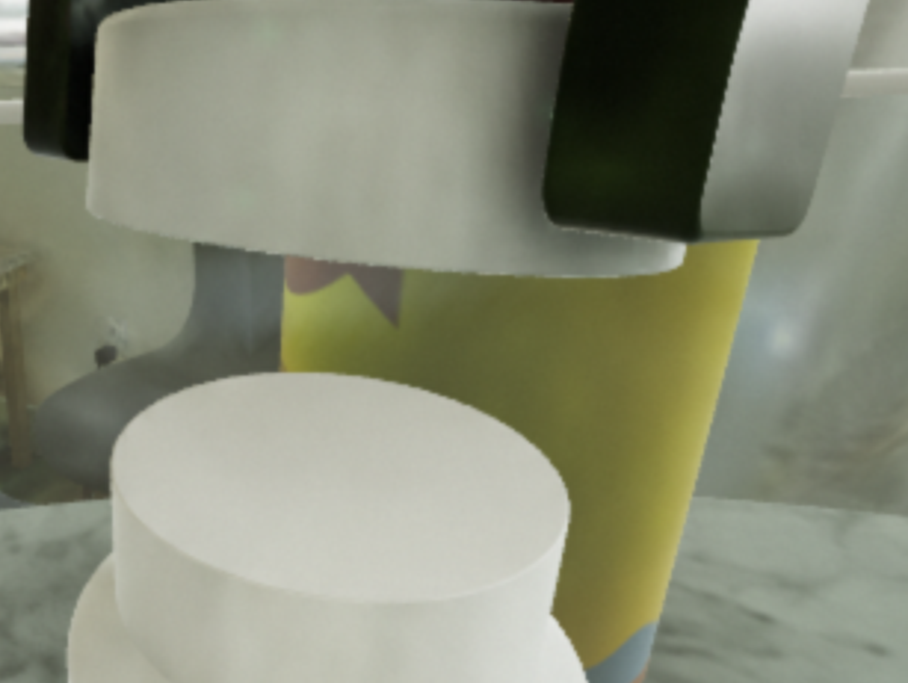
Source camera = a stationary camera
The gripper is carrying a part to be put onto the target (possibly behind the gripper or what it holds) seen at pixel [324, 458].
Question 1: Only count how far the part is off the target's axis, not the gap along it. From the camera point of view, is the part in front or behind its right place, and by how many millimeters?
Behind, 1.8 mm
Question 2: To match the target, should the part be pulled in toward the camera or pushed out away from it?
Pulled in
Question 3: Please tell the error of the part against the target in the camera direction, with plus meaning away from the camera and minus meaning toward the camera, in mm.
+1.8 mm
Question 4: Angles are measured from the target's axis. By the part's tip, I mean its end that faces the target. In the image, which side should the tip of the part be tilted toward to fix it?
Right
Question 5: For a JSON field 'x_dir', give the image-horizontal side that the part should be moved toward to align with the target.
left
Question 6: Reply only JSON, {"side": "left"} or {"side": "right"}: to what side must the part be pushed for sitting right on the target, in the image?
{"side": "left"}
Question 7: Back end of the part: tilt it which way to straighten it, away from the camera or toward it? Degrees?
Toward the camera, 8°
